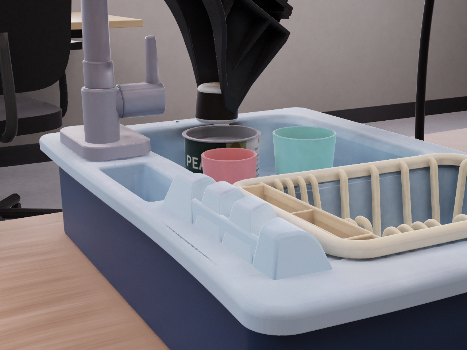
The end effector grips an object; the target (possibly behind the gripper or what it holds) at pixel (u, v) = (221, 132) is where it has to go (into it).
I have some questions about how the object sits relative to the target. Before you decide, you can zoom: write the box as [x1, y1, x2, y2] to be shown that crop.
[130, 60, 270, 200]
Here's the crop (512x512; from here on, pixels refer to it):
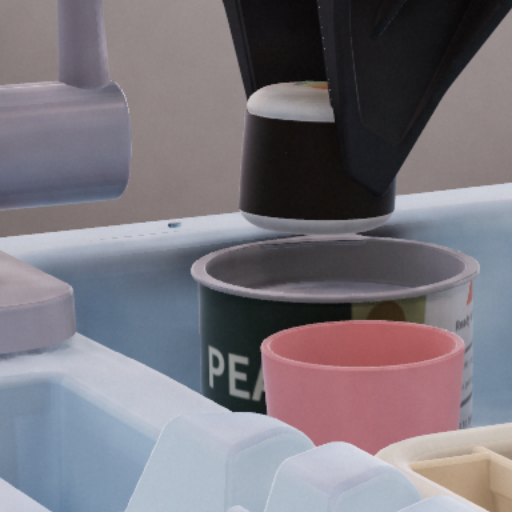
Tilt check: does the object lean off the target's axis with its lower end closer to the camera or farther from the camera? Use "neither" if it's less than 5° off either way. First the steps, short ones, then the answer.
Lower end at (315, 229)
30 mm back along its center line: (321, 98)
If it were straight, that would be at (313, 99)
The difference has a component of 0.9 px farther from the camera
At about 0.66 px/mm, that's 0.9 / 0.66 = 1.4 mm
Its tail end leans asin(1.4 / 30) = 3° that way, so its lower end points closer to the camera
Final answer: neither
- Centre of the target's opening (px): (335, 266)
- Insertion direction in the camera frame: [0.01, 0.96, 0.27]
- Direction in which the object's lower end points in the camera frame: [-0.05, 0.97, 0.22]
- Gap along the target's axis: 9.0 mm
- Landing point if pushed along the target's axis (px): (315, 267)
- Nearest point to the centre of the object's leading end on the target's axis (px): (335, 227)
